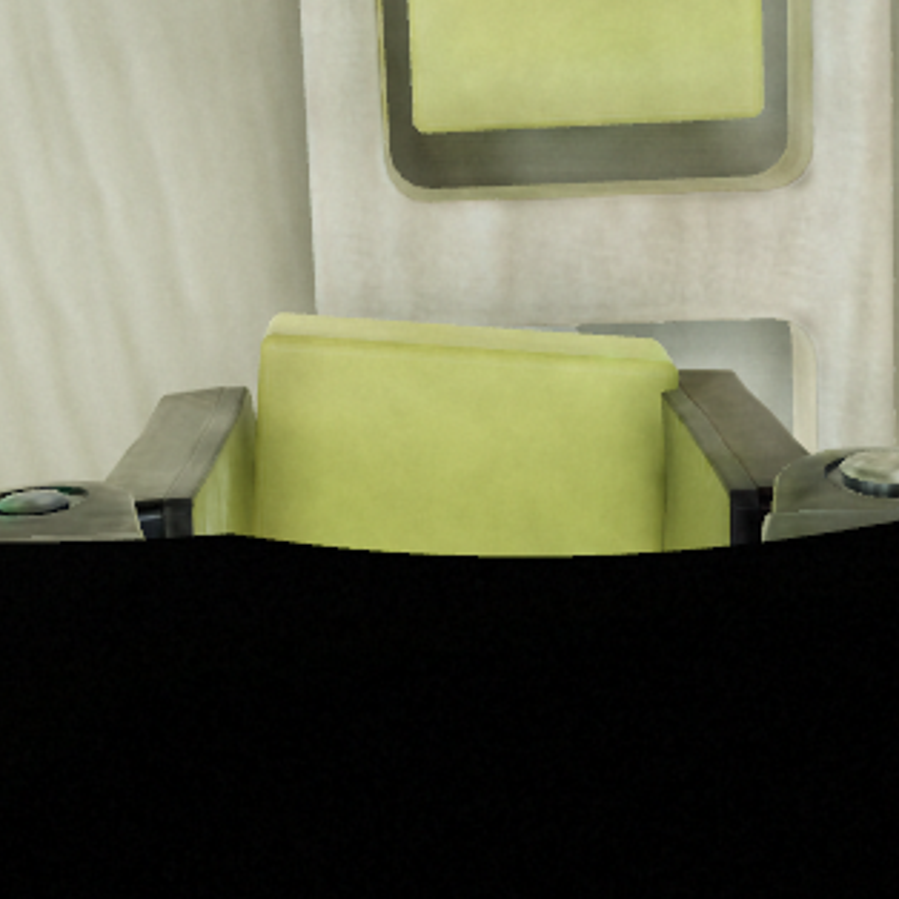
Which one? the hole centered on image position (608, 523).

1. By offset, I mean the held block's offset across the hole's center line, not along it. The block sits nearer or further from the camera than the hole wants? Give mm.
Nearer, 10.7 mm.
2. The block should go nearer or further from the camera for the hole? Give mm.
Further, 10.7 mm.
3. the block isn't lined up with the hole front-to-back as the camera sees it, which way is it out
forward, toward the camera
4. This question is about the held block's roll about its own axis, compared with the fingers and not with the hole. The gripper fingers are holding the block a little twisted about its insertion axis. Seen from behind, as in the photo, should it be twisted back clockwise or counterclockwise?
Counterclockwise
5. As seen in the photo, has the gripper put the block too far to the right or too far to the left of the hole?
It has put it too far to the left.
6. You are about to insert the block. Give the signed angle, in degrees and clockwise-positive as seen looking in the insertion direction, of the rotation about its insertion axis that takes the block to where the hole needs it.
-6°
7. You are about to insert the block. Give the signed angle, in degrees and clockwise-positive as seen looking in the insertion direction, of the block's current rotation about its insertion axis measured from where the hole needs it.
+6°
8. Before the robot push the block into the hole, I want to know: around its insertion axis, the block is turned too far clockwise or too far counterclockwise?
Too far clockwise
